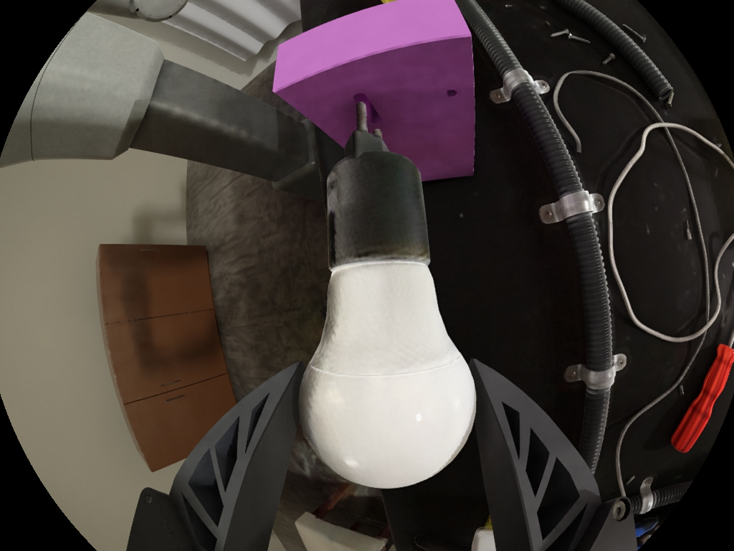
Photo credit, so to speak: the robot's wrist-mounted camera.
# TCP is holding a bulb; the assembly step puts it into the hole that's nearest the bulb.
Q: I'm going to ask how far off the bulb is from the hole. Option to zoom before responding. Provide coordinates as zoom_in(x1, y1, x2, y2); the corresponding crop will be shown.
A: zoom_in(260, 70, 590, 400)
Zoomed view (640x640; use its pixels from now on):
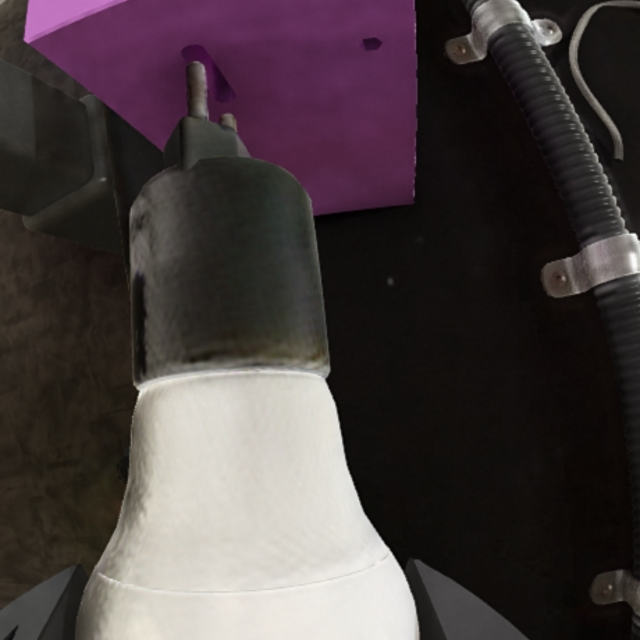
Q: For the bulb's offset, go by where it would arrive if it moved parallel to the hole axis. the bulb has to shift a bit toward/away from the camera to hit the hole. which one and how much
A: toward, 2.8 mm
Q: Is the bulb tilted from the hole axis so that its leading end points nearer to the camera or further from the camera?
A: Further
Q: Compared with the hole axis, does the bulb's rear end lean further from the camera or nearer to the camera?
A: Nearer
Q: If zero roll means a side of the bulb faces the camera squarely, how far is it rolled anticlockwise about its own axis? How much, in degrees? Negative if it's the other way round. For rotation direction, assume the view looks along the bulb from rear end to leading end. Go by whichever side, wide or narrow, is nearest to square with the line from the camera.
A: 18
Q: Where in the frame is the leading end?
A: (211,93)
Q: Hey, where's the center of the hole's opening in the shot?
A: (210,75)
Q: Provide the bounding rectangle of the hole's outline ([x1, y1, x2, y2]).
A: [181, 44, 235, 102]
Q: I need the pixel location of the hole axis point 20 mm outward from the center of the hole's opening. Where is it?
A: (218,156)
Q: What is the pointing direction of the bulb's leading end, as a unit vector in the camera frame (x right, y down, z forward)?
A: [-0.06, -0.99, 0.13]
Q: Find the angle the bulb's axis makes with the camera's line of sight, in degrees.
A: 49°
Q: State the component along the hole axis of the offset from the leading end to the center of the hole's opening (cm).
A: 0.27 cm
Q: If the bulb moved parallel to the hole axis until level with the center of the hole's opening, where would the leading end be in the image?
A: (210,82)
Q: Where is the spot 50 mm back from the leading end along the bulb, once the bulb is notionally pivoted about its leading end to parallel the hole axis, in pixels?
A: (231,321)
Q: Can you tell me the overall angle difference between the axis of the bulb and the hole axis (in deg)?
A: 8°
